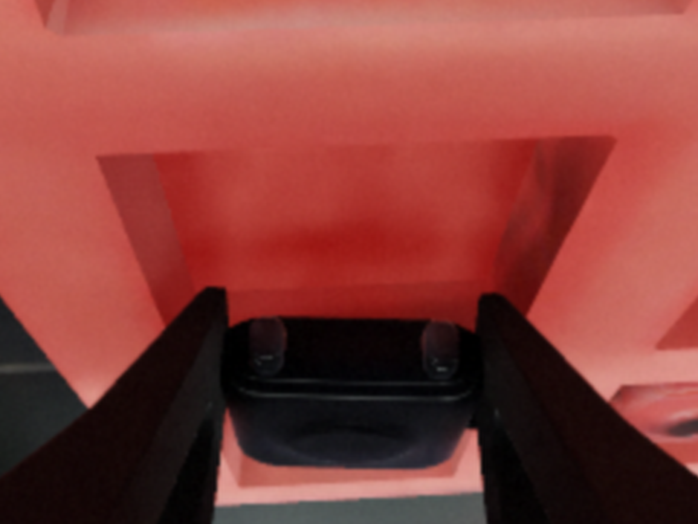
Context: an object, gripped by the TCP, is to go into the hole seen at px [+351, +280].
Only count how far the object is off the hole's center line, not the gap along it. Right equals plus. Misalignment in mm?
-1 mm
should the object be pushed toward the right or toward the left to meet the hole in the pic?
toward the right
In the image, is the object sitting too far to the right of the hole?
No
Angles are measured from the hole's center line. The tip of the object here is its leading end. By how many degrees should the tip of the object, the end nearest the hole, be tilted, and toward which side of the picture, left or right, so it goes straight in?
4° to the left
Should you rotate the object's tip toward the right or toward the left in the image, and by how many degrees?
Toward the left, 4°
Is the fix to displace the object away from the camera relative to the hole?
No
